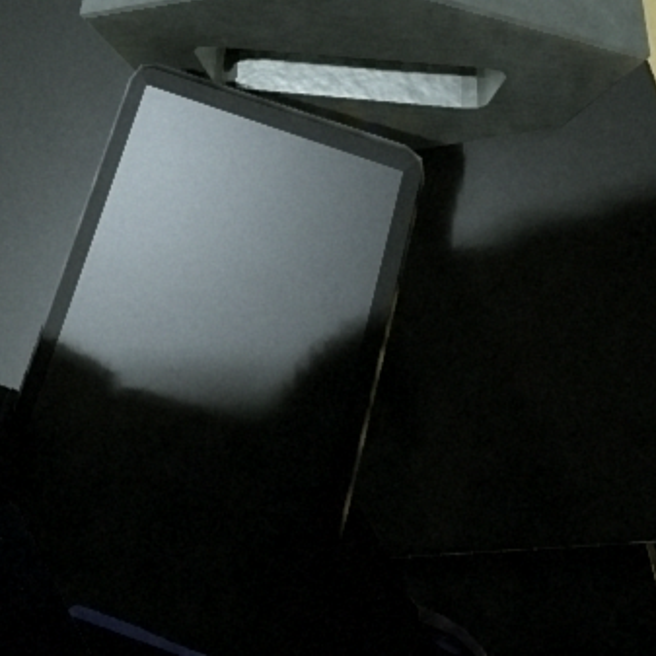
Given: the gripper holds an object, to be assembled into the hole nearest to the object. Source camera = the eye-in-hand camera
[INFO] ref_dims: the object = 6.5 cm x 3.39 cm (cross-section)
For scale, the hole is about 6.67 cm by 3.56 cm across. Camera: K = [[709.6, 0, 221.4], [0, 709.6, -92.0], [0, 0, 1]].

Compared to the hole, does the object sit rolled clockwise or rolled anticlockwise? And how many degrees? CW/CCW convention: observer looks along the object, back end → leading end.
6° clockwise

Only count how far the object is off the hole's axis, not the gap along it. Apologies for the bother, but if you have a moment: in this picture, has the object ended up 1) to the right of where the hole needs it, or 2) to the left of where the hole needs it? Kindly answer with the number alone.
2

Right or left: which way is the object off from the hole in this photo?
It's off to the left.

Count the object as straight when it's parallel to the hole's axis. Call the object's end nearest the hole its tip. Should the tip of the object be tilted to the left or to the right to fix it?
The tip should be tilted to the left.

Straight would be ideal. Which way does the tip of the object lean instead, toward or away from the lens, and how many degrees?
Toward the lens, 9°
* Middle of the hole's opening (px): x=344, y=79
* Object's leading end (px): x=278, y=105
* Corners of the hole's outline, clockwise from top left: x=189, y=44, x=511, y=70, x=483, y=109, x=216, y=85
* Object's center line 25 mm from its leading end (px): x=246, y=218
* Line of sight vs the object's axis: 88°
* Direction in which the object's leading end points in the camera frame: [0.31, -0.91, 0.27]
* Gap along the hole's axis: 0.0078 m
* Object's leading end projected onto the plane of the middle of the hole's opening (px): x=282, y=72
